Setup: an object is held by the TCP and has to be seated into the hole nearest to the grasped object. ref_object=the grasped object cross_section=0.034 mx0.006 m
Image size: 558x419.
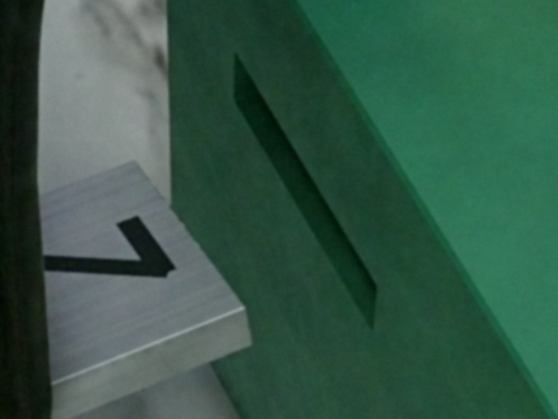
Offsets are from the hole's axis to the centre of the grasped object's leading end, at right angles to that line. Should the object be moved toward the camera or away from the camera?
toward the camera
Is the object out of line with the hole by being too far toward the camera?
No
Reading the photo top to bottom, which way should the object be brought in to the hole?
Toward the top
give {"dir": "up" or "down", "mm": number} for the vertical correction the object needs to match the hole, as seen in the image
{"dir": "up", "mm": 1.9}
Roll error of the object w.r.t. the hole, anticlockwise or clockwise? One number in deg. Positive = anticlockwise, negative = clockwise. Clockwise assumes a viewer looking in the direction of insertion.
19
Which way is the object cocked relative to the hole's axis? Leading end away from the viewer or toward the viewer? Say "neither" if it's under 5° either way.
neither
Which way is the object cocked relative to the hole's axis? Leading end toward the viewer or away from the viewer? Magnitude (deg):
1° toward
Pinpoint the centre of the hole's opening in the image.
(302, 189)
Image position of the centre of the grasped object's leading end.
(192, 249)
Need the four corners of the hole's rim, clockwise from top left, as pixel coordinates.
(234, 50), (377, 286), (372, 332), (233, 100)
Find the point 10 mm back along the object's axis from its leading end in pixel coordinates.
(114, 278)
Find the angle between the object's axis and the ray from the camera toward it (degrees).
77
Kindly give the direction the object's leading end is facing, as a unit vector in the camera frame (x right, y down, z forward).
[0.86, -0.35, 0.37]
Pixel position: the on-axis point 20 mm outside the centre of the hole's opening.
(149, 248)
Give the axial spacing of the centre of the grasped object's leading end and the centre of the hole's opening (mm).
14.0
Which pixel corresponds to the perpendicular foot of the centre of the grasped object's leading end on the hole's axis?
(196, 230)
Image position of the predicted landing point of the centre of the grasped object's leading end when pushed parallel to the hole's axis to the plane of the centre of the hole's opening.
(296, 208)
